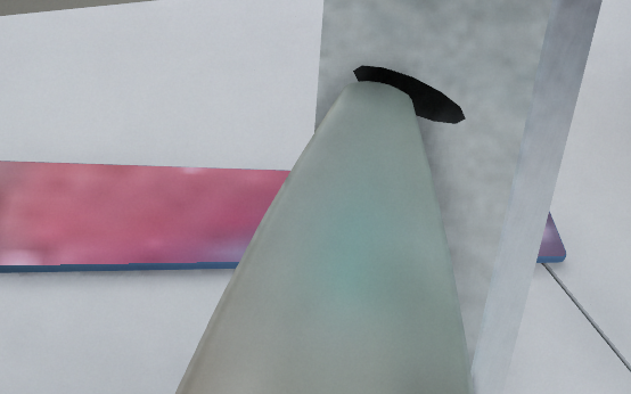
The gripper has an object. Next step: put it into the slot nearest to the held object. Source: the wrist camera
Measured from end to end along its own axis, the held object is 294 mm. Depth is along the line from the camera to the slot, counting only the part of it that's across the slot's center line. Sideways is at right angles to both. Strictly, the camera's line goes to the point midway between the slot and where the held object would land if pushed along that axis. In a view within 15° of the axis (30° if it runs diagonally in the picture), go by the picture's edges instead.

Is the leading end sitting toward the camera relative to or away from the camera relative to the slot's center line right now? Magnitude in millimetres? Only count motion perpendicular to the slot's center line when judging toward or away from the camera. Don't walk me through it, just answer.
Toward, 0.9 mm
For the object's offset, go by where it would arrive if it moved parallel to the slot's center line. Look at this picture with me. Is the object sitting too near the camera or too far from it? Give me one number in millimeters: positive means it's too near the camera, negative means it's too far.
+0.9 mm
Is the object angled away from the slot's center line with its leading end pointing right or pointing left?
Left
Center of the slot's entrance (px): (408, 94)
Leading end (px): (378, 87)
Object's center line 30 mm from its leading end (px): (345, 306)
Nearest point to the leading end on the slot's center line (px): (394, 110)
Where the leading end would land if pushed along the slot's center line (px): (393, 71)
